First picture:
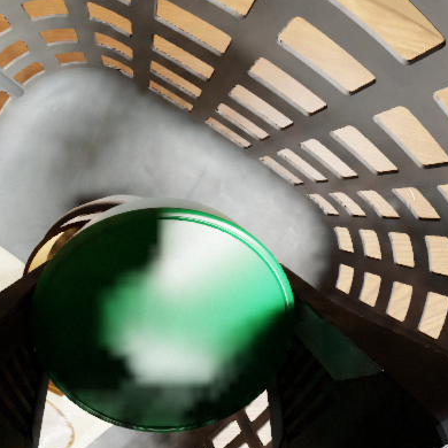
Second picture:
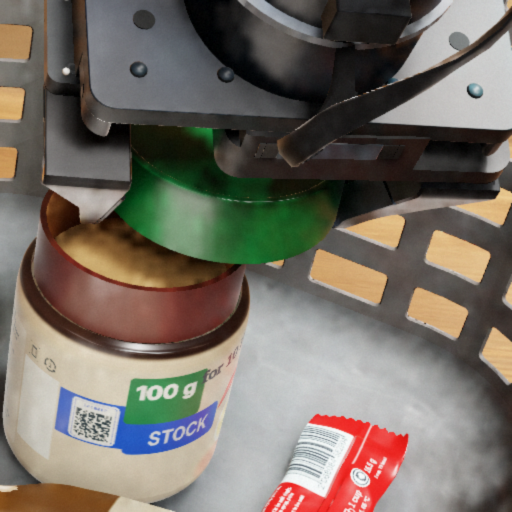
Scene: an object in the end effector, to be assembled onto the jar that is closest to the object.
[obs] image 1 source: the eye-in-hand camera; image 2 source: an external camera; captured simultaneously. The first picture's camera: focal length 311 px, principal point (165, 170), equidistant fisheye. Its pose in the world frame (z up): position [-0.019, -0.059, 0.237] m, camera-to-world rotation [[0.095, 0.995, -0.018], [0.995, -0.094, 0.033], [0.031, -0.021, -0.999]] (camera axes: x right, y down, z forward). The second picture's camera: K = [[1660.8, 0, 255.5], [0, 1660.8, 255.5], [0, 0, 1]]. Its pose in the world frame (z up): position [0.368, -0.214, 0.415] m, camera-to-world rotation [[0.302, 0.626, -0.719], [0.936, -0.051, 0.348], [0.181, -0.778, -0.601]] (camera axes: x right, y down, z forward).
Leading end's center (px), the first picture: (162, 308)
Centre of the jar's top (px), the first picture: (102, 305)
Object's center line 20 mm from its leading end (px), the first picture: (163, 343)
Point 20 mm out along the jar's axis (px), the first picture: (91, 332)
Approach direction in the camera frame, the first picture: [-0.03, 0.02, 1.00]
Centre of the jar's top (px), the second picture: (146, 223)
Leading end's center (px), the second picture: (219, 186)
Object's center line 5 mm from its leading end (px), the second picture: (222, 172)
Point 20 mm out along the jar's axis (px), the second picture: (157, 164)
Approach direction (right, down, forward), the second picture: [-0.18, 0.78, 0.60]
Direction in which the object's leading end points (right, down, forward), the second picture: [-0.18, 0.76, 0.62]
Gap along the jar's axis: 10.4 mm
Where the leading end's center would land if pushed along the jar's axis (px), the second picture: (213, 216)
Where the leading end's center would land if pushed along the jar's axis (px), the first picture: (161, 295)
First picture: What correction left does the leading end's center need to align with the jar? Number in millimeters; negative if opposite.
+18.7
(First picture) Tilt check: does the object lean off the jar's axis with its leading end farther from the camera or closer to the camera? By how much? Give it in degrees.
Closer, 1.2°
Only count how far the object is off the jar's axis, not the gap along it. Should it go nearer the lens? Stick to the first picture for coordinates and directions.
No
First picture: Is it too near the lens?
Yes
